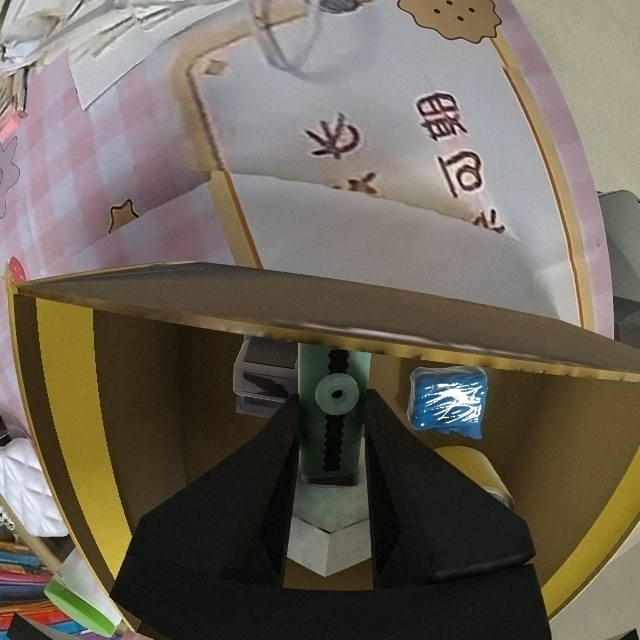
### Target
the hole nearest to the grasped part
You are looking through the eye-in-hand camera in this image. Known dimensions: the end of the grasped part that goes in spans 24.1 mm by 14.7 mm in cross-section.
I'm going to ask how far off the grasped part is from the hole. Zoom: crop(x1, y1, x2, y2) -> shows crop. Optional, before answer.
crop(240, 300, 470, 530)
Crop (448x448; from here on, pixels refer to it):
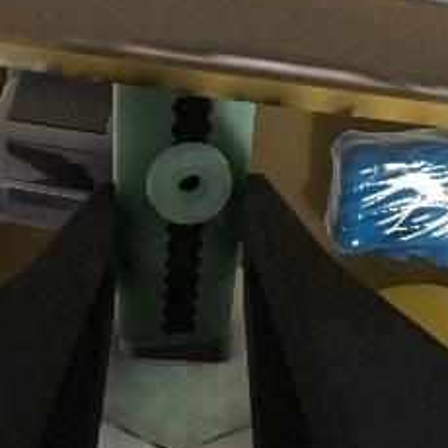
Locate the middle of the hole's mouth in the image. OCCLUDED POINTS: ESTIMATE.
[178, 339]
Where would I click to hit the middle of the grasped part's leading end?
[170, 331]
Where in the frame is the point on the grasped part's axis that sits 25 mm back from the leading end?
[176, 234]
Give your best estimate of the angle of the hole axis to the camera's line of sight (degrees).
50°
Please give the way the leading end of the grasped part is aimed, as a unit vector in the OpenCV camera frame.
[-0.04, 0.98, 0.22]
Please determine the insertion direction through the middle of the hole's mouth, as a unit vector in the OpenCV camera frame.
[-0.04, 0.98, 0.22]
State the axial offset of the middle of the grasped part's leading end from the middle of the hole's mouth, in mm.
2.0 mm
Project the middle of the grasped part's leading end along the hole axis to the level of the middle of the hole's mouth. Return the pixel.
[169, 337]
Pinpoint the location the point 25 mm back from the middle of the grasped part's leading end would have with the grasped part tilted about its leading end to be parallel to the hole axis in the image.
[177, 234]
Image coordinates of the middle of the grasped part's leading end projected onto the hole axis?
[178, 332]
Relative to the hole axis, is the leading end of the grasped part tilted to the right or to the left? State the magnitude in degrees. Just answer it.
0°
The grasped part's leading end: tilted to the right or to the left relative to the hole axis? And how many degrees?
0°
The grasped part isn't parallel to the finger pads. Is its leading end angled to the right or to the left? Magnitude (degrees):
left, 2°
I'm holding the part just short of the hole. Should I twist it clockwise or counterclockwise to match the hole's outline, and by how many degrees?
Clockwise, 12 degrees.
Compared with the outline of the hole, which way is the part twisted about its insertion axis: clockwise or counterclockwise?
It's twisted counterclockwise.
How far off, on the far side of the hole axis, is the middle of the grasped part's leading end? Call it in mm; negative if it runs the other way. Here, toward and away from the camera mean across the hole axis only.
0.4
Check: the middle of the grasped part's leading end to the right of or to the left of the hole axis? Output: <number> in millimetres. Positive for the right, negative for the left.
-1.7
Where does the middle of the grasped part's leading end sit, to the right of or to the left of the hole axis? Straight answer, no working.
left
